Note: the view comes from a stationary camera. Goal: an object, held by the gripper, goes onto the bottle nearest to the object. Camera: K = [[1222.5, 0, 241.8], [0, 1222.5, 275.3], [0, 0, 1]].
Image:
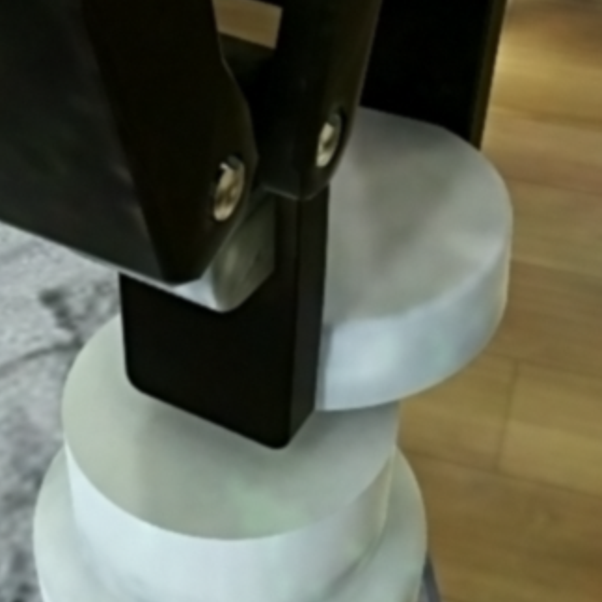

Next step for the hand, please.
Tilt the object's rear end 4 degrees right and 2 degrees to the near side, pivoting on its leading end. Move the object 10.7 mm left and 18.4 mm to the near side. Then slide it straight on.
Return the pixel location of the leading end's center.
[322, 281]
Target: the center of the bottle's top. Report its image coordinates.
[231, 397]
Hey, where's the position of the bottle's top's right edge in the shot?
[402, 405]
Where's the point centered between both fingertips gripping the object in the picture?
[317, 288]
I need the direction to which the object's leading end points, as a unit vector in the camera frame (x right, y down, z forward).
[0.06, 0.76, 0.64]
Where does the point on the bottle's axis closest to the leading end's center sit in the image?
[231, 382]
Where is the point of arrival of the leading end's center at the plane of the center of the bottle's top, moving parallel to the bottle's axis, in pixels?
[321, 295]
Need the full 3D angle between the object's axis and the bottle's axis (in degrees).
5 degrees
